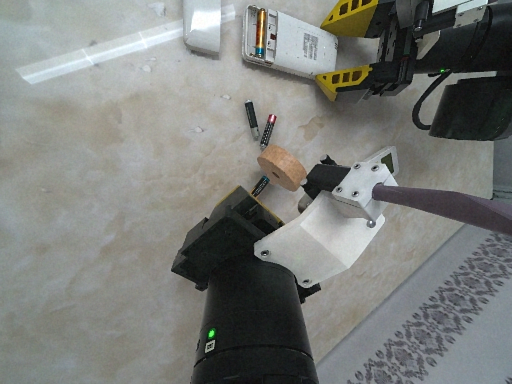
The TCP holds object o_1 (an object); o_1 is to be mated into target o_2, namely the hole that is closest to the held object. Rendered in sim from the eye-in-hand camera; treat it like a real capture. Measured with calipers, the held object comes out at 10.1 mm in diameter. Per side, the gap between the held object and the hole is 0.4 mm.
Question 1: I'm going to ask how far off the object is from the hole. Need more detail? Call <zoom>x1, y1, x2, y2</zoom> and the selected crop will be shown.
<zoom>220, 120, 320, 220</zoom>
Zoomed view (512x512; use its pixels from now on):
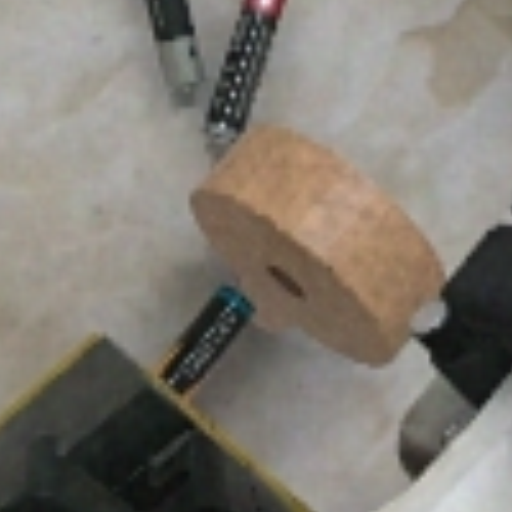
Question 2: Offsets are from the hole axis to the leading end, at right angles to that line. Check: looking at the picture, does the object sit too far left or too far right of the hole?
Too far left
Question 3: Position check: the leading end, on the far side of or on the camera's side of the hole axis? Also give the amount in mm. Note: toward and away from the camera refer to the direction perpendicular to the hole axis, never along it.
Unclear from this view: probably between 5.0 mm to the camera's side and 13.0 mm to the far side. I'd look again from closer, or from another side.
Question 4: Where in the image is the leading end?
[239, 296]
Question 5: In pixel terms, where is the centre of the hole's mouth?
[286, 282]
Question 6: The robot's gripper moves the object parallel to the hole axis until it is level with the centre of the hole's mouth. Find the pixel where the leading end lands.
[260, 272]
